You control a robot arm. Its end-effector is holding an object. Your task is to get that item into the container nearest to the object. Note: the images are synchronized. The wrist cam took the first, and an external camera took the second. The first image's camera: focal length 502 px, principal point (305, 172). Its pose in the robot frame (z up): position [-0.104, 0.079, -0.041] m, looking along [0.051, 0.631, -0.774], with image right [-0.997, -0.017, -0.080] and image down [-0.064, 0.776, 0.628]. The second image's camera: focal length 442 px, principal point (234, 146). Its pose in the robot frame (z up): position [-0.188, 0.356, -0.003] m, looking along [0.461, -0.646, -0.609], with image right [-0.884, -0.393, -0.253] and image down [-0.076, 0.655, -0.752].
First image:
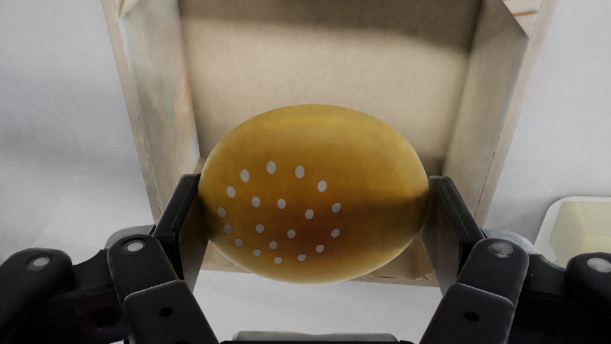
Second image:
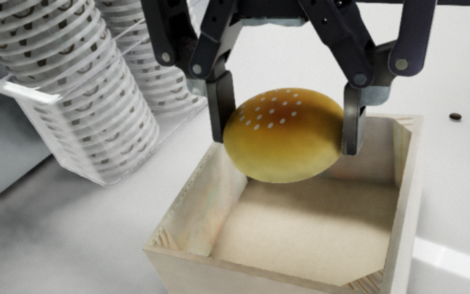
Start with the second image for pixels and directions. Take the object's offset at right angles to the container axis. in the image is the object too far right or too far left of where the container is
too far right

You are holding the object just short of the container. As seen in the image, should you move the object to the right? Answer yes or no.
No

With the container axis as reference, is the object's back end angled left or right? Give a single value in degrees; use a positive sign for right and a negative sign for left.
3

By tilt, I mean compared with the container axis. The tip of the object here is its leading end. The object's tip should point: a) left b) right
b

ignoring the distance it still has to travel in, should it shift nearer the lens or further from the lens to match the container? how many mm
nearer the lens, 5 mm

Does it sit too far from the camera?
Yes.

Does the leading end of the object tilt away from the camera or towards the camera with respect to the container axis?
away

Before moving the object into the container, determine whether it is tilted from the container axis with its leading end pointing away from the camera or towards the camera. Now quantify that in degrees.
away, 4°
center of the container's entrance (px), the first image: (314, 158)
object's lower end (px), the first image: (312, 193)
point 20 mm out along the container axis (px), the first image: (310, 195)
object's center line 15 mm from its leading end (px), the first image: (313, 229)
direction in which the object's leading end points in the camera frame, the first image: [0.00, -0.66, 0.75]
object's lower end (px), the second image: (285, 138)
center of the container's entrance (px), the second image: (289, 178)
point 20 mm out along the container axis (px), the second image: (282, 153)
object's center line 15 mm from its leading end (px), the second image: (282, 118)
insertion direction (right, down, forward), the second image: [0.25, 0.75, 0.61]
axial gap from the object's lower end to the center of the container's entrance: 26 mm
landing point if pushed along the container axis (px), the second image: (293, 171)
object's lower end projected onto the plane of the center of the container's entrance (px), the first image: (317, 144)
